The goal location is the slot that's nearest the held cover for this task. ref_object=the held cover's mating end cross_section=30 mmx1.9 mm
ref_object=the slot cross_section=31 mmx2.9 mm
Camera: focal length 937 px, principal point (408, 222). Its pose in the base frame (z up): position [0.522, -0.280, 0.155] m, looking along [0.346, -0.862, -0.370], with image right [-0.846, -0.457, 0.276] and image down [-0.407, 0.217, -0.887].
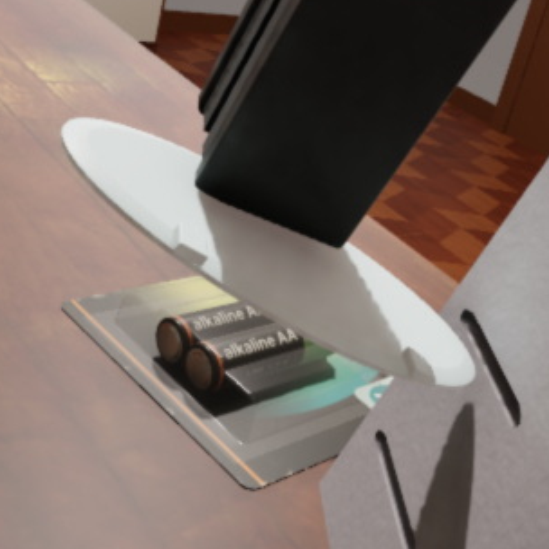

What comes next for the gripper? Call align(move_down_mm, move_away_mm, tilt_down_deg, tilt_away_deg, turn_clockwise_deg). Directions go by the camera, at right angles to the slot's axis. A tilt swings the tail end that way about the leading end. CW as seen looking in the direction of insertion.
align(-0.9, -2.2, 4, 4, -1)
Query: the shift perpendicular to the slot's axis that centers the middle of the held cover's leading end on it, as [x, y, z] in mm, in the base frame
[-1.5, 0.9, 1.7]
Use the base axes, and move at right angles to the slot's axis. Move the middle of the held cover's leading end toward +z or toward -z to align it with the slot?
+z
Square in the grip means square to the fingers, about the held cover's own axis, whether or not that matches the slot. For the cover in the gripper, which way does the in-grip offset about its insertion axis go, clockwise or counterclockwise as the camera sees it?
counterclockwise
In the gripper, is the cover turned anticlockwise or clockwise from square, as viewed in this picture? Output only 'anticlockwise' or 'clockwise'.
anticlockwise
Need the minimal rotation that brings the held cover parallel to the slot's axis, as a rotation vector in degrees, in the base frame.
[-3, 4, -2]
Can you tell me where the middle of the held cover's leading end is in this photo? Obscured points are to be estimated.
(470, 359)
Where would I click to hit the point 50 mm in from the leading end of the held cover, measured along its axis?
(192, 203)
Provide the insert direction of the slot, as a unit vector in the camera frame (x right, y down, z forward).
[0.82, 0.42, 0.39]
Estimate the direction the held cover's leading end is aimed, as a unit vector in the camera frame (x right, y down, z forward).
[0.76, 0.48, 0.44]
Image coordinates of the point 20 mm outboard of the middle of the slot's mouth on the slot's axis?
(381, 312)
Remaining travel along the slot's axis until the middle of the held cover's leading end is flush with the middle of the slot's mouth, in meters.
0.0018 m
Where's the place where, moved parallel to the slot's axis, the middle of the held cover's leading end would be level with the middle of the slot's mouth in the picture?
(479, 364)
